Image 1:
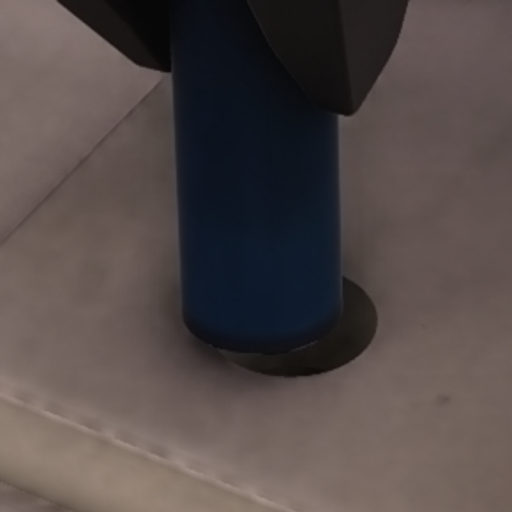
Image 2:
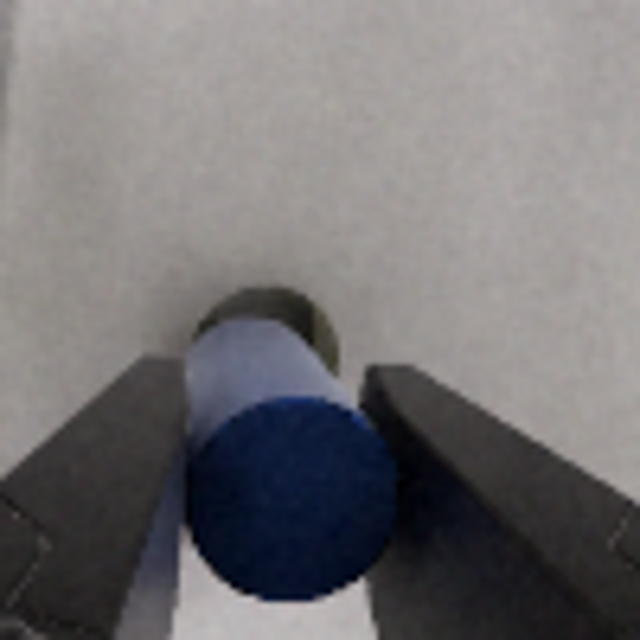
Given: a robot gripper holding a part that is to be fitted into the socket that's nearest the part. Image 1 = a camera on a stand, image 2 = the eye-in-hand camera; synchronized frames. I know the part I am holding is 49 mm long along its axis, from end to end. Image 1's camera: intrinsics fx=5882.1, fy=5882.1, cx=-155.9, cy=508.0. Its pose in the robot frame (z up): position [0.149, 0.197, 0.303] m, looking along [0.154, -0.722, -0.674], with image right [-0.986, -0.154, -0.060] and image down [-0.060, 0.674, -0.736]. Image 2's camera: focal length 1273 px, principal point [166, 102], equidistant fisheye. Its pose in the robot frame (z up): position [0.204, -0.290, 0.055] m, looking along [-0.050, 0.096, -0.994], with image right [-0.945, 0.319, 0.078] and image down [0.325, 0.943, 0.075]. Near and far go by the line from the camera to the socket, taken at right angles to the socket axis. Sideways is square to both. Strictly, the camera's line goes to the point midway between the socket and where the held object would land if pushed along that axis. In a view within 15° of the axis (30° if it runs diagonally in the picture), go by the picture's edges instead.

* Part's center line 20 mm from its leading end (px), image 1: [256, 141]
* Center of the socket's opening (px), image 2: [264, 360]
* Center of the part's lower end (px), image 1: [262, 314]
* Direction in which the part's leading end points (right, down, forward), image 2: [0.00, 0.05, 1.00]
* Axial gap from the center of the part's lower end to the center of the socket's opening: 0.0021 m
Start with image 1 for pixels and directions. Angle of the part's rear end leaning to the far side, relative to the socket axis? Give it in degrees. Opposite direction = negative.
8
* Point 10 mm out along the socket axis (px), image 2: [279, 386]
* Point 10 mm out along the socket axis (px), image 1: [291, 243]
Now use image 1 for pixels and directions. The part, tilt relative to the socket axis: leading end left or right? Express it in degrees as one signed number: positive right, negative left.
1
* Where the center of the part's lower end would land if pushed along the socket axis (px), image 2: [246, 382]
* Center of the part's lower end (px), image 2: [248, 387]
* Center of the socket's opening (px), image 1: [292, 320]
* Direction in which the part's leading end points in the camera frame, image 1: [0.07, 0.82, 0.56]
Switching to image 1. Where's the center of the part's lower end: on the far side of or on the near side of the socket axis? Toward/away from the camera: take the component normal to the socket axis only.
Near side
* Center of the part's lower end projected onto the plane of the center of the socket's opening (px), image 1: [262, 329]
